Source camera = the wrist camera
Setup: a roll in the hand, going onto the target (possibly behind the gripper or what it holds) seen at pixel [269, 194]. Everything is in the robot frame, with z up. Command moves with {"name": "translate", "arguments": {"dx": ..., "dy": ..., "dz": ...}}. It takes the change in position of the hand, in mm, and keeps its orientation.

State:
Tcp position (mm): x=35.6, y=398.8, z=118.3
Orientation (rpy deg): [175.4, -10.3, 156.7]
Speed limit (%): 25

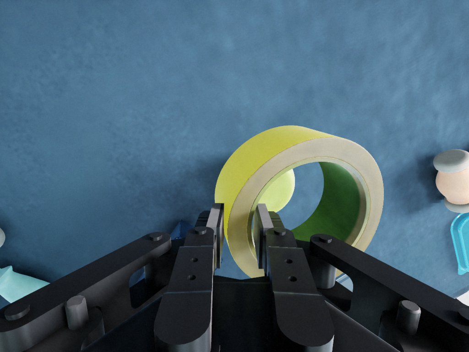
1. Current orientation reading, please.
[175.4, -10.3, 156.7]

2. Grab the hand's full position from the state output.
x=35.6, y=398.8, z=118.3

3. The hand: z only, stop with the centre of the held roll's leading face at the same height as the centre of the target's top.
{"name": "translate", "arguments": {"dx": 0.0, "dy": 0.0, "dz": -9.5}}
